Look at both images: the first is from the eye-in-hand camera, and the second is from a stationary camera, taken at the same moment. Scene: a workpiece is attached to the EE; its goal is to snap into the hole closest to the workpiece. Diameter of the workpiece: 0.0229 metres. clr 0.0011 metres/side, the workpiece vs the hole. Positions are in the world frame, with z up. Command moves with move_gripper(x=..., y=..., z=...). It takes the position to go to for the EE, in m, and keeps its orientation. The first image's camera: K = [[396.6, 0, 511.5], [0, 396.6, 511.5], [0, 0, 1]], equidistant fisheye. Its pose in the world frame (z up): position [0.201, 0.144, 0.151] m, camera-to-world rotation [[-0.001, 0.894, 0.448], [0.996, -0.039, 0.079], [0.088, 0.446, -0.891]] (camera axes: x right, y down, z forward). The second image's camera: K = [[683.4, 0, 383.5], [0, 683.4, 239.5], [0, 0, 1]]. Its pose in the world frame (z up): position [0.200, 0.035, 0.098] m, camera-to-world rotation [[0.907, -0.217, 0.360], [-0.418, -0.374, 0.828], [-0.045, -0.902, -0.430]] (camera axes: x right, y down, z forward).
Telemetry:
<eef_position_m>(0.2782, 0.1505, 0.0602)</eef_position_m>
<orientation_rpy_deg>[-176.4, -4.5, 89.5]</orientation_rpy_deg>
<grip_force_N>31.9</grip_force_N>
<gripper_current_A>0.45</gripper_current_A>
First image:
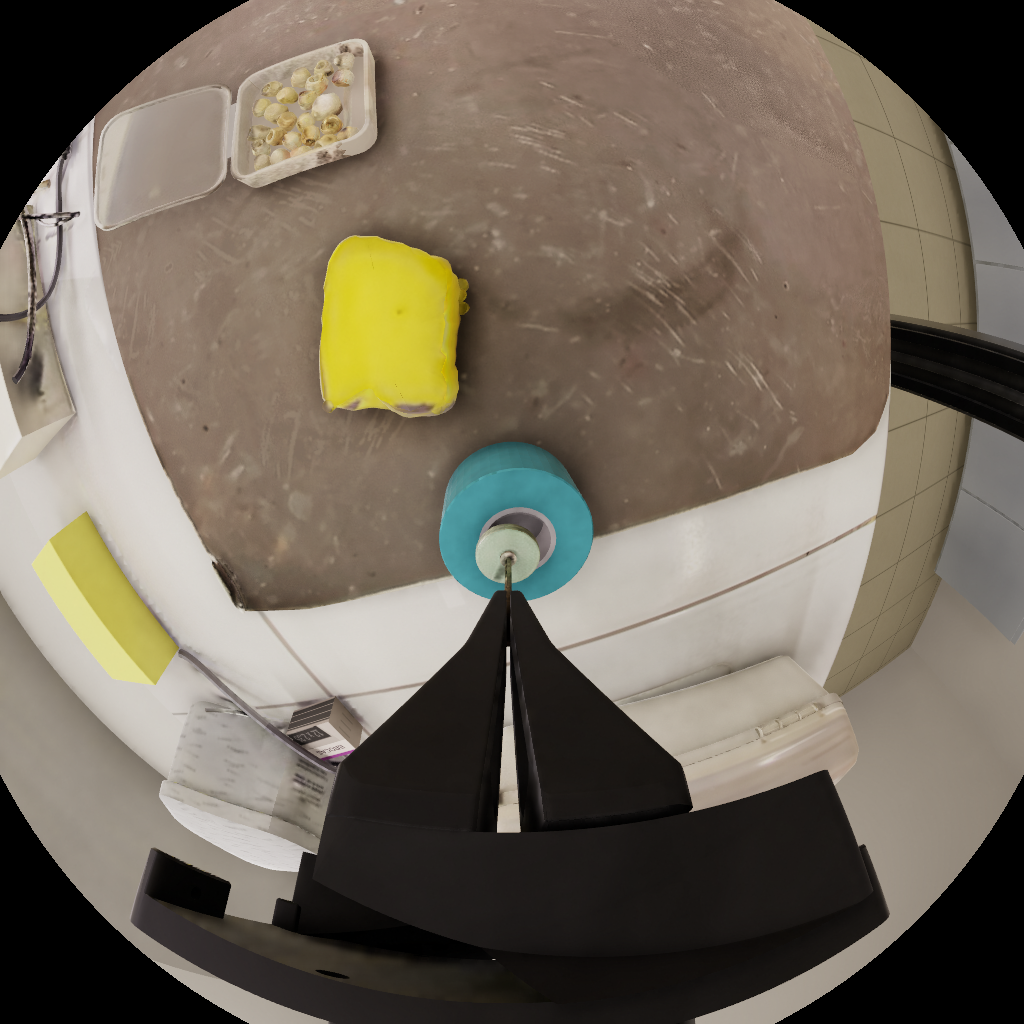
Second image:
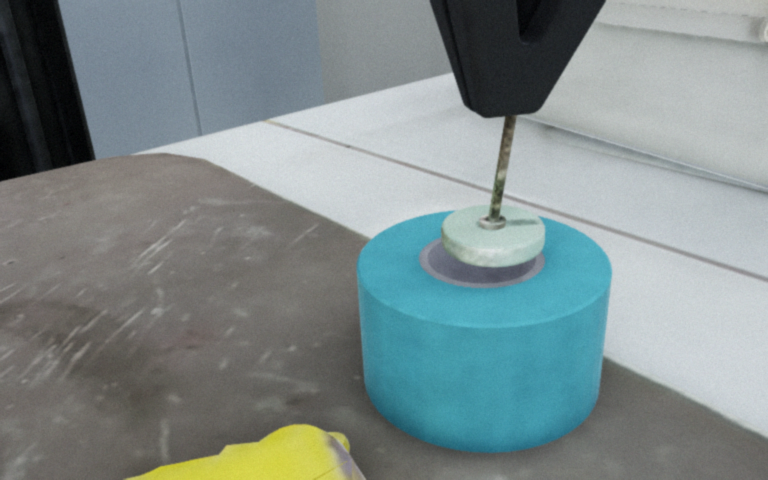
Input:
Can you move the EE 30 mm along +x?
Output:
move_gripper(x=0.3082, y=0.1505, z=0.0602)
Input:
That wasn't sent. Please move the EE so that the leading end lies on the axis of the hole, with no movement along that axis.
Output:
move_gripper(x=0.2781, y=0.1549, z=0.0602)
